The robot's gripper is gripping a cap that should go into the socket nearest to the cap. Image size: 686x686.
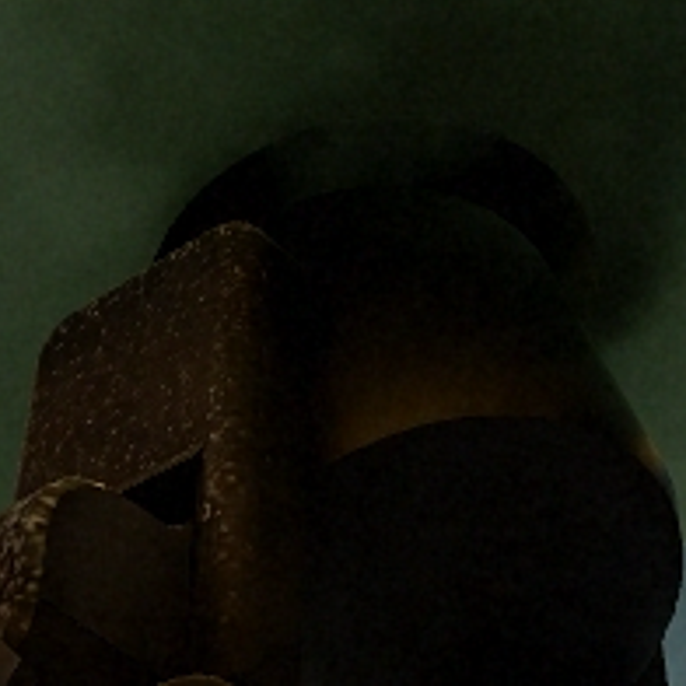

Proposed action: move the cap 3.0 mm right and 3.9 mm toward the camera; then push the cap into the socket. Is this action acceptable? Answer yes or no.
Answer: No. Tilt the cap's rear end 7.4° left and 3.6° away from the camera, pivoting on its leading end. Then make that move, and guide it straight in.
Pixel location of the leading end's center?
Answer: (352, 379)
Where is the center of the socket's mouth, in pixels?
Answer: (375, 306)
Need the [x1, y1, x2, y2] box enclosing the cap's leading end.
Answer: [126, 183, 566, 556]
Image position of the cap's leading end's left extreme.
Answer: (129, 445)
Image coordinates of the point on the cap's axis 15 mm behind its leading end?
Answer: (401, 499)
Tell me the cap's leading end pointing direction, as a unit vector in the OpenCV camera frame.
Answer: [-0.26, -0.41, 0.87]
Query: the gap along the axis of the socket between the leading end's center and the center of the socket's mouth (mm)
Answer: 3.8 mm
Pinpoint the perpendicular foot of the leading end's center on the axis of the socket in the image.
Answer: (381, 336)
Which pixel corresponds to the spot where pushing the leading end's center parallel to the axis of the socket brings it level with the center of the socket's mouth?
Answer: (346, 348)
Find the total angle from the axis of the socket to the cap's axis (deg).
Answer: 8.2°
